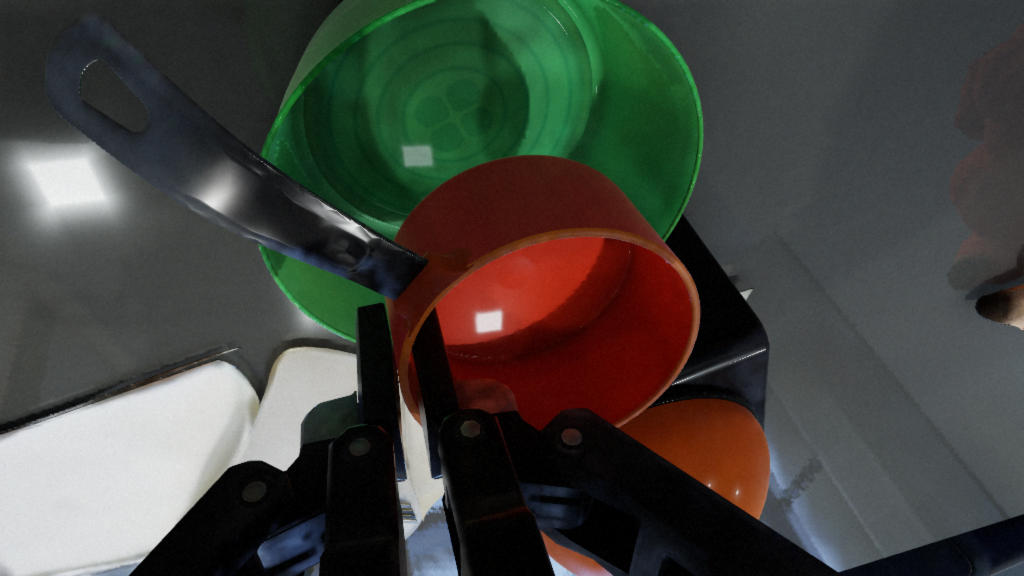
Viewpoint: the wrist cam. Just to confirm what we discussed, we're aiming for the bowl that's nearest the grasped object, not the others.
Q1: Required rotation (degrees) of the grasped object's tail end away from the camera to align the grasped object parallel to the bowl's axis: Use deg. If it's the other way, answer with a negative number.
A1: 7
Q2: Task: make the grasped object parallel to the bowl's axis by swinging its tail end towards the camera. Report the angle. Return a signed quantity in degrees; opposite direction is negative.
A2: -7
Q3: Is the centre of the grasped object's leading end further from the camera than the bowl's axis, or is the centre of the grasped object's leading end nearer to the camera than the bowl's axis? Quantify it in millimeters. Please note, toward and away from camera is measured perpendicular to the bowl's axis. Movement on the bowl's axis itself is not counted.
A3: Further, 14.4 mm
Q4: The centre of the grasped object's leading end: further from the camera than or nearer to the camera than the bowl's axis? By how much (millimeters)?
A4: Further, 14.4 mm
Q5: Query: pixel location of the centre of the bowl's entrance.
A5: [492, 211]
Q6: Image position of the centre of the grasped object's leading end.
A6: [507, 264]
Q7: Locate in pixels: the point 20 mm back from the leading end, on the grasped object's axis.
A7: [528, 312]
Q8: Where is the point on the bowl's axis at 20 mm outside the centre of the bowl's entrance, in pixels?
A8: [514, 263]
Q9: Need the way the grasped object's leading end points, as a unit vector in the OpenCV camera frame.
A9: [-0.26, -0.63, 0.73]
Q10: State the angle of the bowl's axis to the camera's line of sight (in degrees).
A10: 43 deg
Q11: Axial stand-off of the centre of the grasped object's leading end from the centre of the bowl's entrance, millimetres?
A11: 6.3 mm
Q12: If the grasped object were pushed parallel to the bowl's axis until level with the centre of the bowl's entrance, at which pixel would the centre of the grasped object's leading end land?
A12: [501, 248]
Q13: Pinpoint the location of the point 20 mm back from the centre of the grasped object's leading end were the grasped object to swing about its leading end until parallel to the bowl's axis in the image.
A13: [529, 318]
